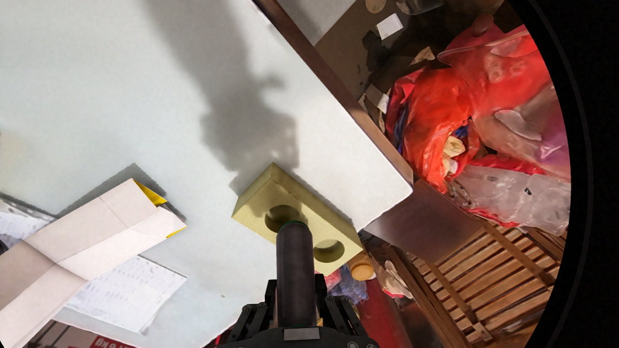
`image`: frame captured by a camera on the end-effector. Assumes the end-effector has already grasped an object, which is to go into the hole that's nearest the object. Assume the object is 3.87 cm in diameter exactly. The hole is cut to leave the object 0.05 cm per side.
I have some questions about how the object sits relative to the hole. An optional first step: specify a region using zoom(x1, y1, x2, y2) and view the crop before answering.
zoom(180, 158, 370, 348)
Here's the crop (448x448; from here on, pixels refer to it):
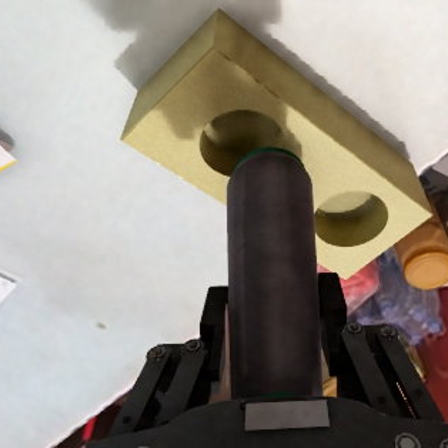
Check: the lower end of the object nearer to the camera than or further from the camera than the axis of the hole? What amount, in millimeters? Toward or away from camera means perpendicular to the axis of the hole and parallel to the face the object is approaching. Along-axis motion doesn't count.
13.6 mm further
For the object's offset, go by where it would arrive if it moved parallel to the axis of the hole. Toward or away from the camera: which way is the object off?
Away from the camera
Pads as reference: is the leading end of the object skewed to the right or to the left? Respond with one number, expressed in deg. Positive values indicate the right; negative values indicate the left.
-1.3
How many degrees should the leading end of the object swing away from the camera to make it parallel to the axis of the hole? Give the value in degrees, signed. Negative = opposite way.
-1.2
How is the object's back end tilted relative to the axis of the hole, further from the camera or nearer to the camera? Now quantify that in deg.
1.2 deg nearer
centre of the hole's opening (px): [242, 145]
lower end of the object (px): [269, 177]
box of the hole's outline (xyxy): [199, 109, 285, 178]
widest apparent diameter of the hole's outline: 86 px
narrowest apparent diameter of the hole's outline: 68 px
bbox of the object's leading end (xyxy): [232, 147, 305, 205]
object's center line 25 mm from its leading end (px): [270, 217]
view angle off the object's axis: 40.9 deg
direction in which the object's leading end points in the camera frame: [-0.09, -0.43, 0.90]
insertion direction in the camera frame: [-0.09, -0.45, 0.89]
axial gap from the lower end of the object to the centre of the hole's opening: 6.6 mm
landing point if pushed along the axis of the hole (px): [268, 167]
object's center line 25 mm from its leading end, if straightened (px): [270, 218]
